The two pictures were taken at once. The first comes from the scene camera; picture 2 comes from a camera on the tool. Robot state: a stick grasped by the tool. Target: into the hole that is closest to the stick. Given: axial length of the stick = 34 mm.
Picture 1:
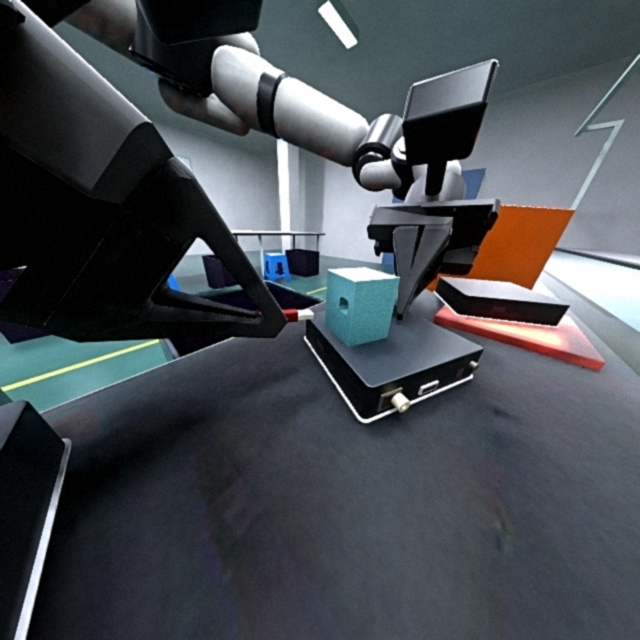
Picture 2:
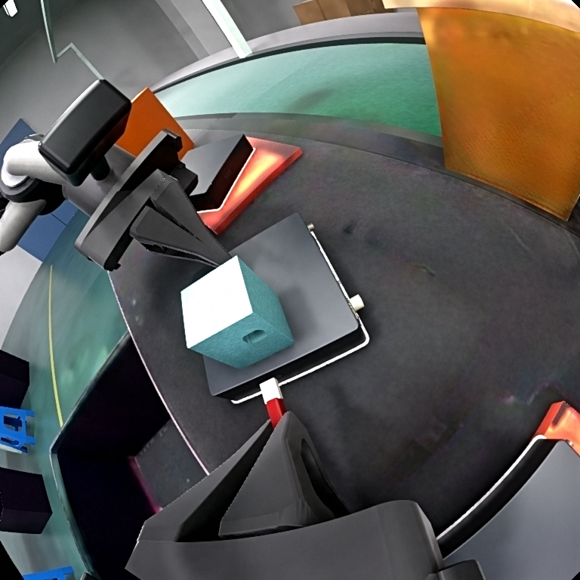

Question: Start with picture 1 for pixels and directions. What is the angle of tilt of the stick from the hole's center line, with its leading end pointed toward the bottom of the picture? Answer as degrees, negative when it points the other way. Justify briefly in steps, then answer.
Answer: Leading end at x=311, y=314
30 mm back along its center line: x=265, y=317
If it were straight, that would be at x=265, y=321
The difference has a component of 3.1 px toward the top of the picture
At about 1.67 px/mm, that's 3.1 / 1.67 = 1.9 mm
Its tail end leans asin(1.9 / 30) = 4° that way, so its leading end points toward the bottom of the picture
Answer: +4

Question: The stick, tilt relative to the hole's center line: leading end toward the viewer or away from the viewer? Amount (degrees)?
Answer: 3° away

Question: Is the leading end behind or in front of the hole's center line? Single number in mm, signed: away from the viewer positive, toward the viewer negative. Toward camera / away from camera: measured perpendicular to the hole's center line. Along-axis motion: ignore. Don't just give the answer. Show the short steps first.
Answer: Picture 1: leading end at x=311, y=314, hole at x=343, y=305
Picture 2: leading end at x=268, y=381, hole at x=255, y=336
Let g be the gap along the axis, d the offset away from picture 1's camera, and s the offset downward in picture 1
s ≈ 2.6 mm
In picture 1 it looks 21.8 mm out along the axis: 0.86 g + 0.5 d - 0.01 s = 21.8
In picture 2 it looks -0.1 mm across the axis (right is positive): -0.66 d + 0.75 s = -0.1
Solving: g = 23.6 mm, d = 3.1 mm
Answer: +3.1

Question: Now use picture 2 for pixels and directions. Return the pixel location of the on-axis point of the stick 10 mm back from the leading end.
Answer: x=274, y=400

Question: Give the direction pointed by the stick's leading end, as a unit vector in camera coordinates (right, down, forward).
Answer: [-0.30, -0.71, 0.64]

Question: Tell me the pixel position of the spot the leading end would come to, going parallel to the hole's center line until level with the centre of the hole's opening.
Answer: x=255, y=340

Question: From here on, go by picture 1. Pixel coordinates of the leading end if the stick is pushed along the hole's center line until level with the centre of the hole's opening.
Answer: x=342, y=309

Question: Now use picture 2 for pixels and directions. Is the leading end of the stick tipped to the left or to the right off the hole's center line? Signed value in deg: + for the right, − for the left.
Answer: +1
